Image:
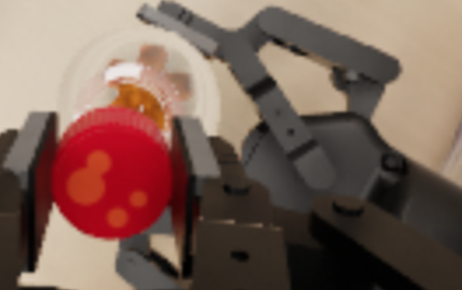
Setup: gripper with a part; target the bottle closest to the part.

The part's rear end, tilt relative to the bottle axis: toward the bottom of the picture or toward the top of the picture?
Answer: Down

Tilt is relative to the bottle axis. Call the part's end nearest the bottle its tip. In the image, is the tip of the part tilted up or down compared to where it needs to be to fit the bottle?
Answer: up

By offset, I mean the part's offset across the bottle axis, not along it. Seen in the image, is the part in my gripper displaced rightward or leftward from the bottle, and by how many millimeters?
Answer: Leftward, 3.1 mm

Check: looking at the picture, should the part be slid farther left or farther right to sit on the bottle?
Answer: Farther right

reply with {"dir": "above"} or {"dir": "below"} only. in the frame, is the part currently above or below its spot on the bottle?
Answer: {"dir": "below"}

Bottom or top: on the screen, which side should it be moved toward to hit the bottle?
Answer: top

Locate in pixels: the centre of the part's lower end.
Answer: (112, 161)

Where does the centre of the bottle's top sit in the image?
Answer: (126, 123)

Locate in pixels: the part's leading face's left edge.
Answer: (55, 161)

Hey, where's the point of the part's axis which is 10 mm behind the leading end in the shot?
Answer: (112, 175)

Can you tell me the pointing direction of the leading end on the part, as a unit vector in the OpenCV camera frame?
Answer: [-0.01, -0.14, 0.99]

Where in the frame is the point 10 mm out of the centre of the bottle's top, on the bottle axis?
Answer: (124, 127)

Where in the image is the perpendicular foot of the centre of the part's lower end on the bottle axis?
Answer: (124, 126)

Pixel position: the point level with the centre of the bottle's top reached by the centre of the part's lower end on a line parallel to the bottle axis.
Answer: (114, 156)

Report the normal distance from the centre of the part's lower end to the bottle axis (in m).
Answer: 0.0093
